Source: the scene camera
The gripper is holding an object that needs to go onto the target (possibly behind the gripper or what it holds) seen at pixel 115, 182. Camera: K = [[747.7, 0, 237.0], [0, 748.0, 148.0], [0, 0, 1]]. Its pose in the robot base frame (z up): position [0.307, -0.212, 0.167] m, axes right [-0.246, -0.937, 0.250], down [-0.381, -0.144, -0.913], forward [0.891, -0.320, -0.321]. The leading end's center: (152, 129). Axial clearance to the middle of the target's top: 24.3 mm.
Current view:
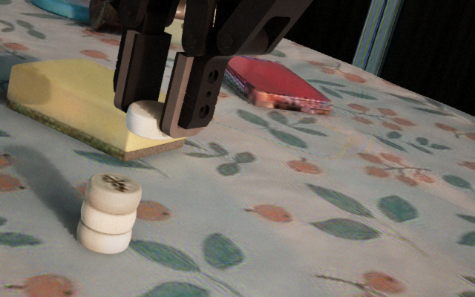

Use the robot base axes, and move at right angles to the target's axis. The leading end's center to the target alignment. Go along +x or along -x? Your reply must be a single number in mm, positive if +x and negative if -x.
-9

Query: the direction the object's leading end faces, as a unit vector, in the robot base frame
[0.06, -0.07, -1.00]

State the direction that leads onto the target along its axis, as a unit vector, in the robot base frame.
[0.00, 0.00, -1.00]

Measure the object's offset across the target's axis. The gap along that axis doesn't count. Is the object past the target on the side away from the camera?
Yes

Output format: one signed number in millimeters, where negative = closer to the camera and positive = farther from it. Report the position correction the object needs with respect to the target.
-12

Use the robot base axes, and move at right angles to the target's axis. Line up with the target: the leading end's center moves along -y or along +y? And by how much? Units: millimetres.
13 mm +y

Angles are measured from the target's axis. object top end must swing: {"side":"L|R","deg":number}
{"side":"R","deg":3}

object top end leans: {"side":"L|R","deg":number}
{"side":"L","deg":3}

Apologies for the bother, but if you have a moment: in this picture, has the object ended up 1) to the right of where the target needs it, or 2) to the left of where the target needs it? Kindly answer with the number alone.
1

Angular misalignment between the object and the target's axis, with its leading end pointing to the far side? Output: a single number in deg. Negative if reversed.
+4

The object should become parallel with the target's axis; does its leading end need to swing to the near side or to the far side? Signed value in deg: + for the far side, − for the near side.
-4
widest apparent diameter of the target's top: 53 px
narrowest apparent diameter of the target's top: 21 px
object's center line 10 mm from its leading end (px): (155, 109)
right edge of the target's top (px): (142, 188)
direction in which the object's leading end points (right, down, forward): [-0.19, 0.90, 0.40]
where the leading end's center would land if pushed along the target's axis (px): (140, 178)
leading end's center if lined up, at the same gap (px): (126, 132)
